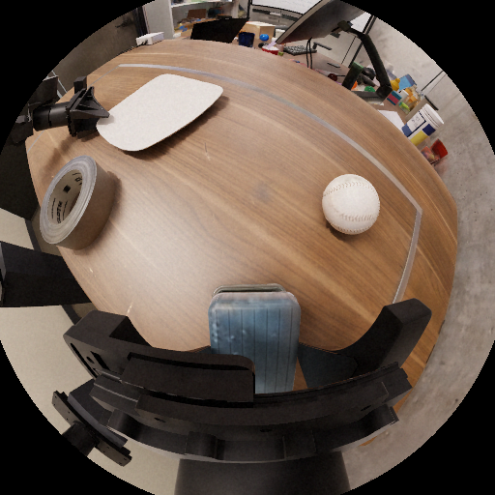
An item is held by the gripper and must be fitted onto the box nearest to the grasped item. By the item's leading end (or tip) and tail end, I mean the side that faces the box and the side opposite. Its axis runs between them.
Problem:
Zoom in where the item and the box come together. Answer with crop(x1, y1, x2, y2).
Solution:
crop(160, 280, 330, 450)
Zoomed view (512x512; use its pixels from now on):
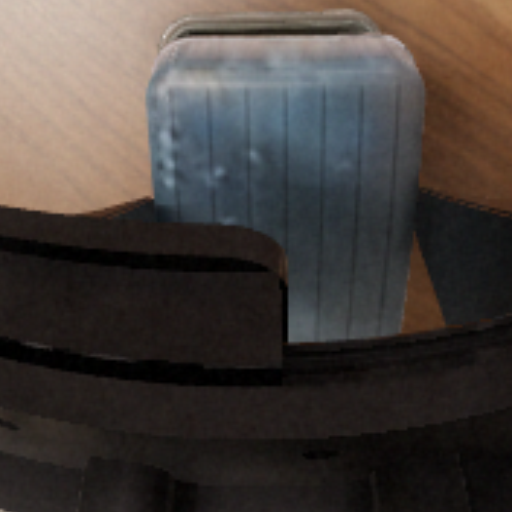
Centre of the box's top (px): (278, 187)
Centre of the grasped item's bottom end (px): (284, 213)
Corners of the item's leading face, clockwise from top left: (150, 35), (416, 31), (390, 333), (177, 337)
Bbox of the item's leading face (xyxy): [150, 31, 416, 337]
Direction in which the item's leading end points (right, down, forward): [0.01, 0.01, 1.00]
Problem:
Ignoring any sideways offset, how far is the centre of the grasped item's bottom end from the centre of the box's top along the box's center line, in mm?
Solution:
Can't tell exactly from this far: roughly 12 to 32 mm. A closer look would settle it.
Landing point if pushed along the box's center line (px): (279, 198)
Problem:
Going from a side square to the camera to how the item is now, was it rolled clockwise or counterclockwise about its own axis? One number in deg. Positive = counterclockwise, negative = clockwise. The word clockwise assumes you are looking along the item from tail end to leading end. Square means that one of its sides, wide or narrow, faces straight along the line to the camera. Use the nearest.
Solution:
-2.3
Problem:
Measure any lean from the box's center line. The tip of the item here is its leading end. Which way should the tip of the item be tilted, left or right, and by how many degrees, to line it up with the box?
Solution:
Left, 7.6 degrees
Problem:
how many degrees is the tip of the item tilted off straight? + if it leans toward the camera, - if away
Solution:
+8.5°
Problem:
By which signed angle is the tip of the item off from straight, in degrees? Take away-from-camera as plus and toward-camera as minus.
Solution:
-8.5°
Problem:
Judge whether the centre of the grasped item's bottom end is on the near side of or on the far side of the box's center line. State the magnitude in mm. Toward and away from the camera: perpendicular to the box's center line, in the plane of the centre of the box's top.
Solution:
Far side, 4 mm
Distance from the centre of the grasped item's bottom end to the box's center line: 4 mm
